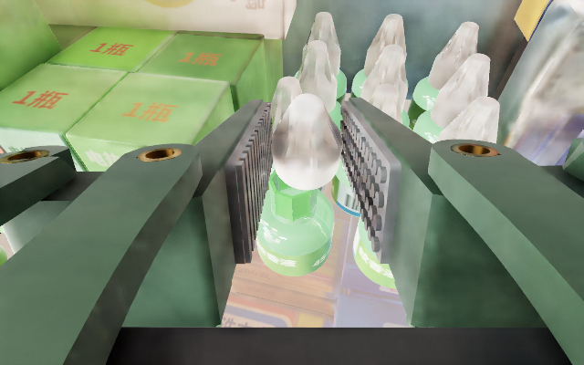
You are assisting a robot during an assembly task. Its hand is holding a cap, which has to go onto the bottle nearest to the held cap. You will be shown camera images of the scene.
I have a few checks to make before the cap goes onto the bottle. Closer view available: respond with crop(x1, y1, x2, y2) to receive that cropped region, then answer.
crop(230, 30, 430, 230)
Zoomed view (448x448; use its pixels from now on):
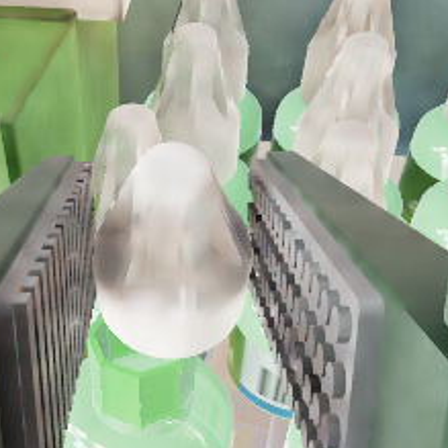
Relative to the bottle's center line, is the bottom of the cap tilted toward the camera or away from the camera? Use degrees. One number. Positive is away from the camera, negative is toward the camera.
23
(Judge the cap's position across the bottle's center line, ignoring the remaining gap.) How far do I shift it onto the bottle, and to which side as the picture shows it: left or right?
5.4 mm to the left
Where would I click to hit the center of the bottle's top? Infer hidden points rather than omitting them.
[142, 335]
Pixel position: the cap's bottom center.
[171, 288]
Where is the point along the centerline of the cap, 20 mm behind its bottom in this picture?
[172, 238]
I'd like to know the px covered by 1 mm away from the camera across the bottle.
3.8
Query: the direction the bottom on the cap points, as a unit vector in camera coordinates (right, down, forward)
[0.04, 0.33, 0.94]
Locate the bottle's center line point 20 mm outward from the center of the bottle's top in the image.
[141, 257]
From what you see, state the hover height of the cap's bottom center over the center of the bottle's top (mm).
11.9
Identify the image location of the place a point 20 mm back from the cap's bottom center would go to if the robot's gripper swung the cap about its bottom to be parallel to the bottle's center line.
[173, 199]
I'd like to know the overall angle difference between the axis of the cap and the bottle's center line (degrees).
23
